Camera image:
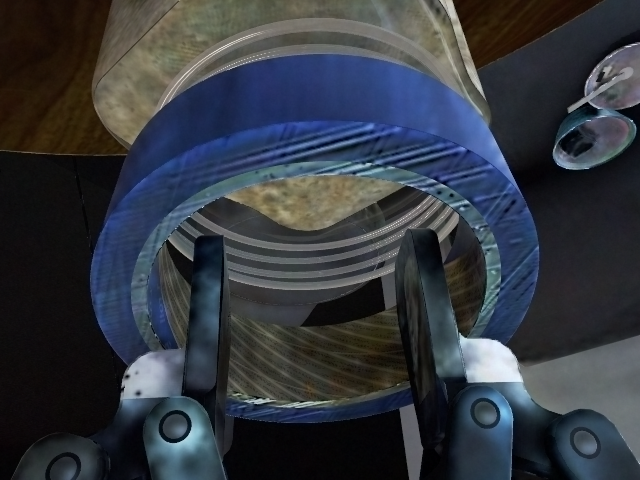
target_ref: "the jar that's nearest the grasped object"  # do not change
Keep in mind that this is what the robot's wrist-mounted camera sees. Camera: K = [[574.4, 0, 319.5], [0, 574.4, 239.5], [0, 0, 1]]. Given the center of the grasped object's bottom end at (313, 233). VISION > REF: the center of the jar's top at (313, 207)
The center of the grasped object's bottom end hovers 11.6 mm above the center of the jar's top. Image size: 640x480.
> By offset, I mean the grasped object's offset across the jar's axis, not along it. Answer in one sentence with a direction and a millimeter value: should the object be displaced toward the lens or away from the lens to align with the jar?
It should be displaced 3.9 mm away from the lens.
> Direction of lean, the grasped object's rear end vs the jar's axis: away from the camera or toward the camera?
Toward
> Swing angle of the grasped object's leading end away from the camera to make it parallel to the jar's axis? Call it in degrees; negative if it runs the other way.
-11
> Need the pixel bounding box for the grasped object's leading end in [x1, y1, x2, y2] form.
[116, 53, 504, 349]
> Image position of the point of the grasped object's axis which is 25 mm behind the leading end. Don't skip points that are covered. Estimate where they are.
(319, 309)
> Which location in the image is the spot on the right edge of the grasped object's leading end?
(505, 219)
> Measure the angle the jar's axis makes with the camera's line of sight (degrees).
51 degrees
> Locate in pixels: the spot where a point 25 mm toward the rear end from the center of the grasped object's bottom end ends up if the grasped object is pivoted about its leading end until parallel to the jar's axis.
(319, 321)
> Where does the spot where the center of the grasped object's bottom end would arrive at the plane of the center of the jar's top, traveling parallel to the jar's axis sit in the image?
(311, 198)
